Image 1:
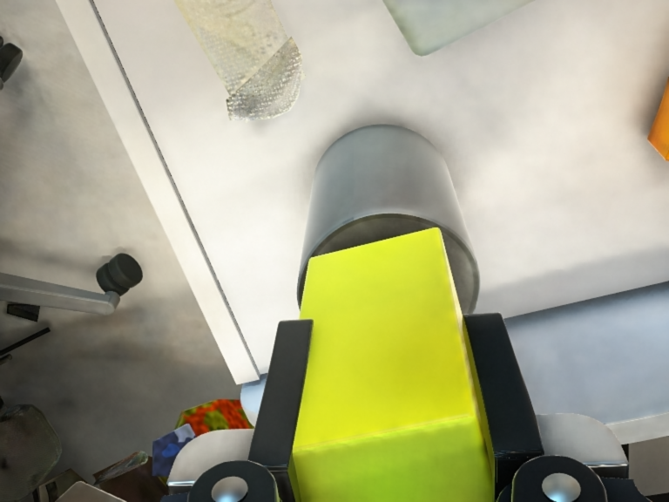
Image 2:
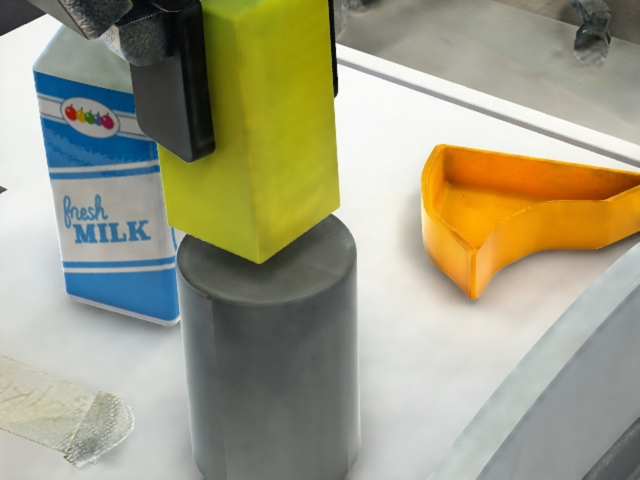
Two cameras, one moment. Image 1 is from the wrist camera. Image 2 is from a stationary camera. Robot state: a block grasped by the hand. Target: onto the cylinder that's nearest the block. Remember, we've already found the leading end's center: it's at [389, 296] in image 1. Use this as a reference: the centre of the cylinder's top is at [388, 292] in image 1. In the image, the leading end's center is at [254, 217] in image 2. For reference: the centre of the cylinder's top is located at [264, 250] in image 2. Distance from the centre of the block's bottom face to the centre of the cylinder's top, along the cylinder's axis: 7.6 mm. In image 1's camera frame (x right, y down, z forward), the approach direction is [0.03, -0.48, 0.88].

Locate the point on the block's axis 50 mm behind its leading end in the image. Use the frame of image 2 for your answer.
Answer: [235, 23]

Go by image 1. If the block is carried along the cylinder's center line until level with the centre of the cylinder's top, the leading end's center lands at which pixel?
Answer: [388, 279]

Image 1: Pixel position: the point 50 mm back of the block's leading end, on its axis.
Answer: [395, 455]

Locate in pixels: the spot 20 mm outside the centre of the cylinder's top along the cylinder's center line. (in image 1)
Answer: [391, 342]

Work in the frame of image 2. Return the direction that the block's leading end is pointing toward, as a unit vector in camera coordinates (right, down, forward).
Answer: [0.06, 0.83, 0.55]

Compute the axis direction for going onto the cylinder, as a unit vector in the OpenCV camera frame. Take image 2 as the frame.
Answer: [0.03, 0.83, 0.56]

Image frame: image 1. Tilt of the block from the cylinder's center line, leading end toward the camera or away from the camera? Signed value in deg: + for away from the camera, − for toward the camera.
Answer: 1

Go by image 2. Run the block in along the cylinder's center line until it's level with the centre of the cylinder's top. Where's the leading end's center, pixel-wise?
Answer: [256, 243]

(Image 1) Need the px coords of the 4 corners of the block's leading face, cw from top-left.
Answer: [307, 256], [439, 224], [467, 334], [345, 361]

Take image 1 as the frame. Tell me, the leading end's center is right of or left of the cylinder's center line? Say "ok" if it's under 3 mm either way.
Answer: ok

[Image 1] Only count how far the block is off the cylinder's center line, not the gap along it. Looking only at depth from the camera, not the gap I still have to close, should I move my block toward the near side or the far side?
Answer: Toward the far side.

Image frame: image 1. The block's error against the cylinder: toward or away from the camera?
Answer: Toward

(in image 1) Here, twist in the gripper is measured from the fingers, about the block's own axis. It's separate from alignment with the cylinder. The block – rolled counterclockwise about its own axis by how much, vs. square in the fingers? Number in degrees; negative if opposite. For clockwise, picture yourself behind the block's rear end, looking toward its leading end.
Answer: 11

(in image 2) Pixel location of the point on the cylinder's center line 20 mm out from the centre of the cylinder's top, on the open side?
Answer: [260, 178]

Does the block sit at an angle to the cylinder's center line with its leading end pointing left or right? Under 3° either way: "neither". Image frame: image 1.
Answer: neither

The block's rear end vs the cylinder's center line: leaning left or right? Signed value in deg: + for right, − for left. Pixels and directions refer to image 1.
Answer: -1

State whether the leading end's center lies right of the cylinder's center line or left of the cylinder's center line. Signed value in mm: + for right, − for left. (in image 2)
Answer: -2

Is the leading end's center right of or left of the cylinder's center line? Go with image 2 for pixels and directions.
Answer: left
